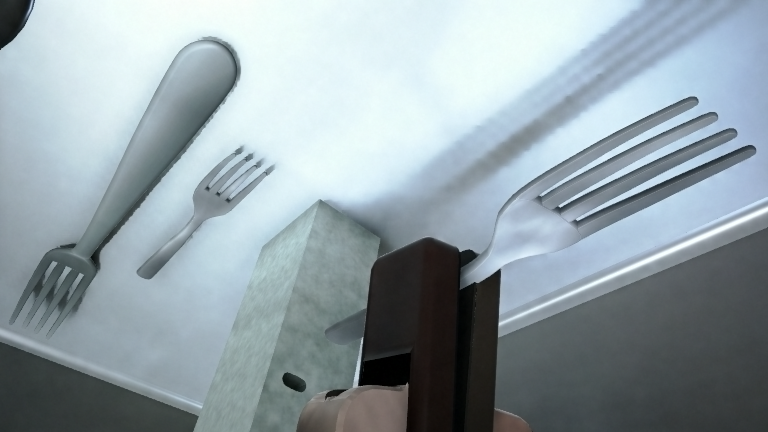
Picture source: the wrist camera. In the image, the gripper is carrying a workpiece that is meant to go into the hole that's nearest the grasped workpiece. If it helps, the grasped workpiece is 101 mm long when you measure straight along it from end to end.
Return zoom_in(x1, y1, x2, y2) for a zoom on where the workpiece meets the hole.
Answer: zoom_in(240, 252, 420, 432)
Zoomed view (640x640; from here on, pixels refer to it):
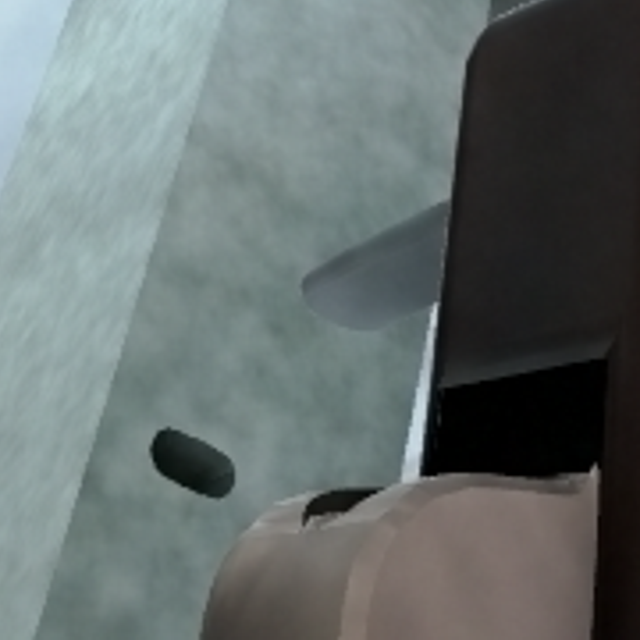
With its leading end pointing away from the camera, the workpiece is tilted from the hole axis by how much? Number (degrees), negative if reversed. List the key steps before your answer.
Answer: Leading end at (330, 307)
10 mm back along its center line: (399, 272)
If it were straight, that would be at (416, 261)
The difference has a component of 18.3 px closer to the camera
At about 10.89 px/mm, that's 18.3 / 10.89 = 1.7 mm
Its tail end leans asin(1.7 / 10) = 10° that way, so its leading end points farther from the camera
=> 10
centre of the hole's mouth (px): (193, 464)
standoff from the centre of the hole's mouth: 22.4 mm
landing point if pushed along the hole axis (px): (164, 397)
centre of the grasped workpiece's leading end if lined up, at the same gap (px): (363, 380)
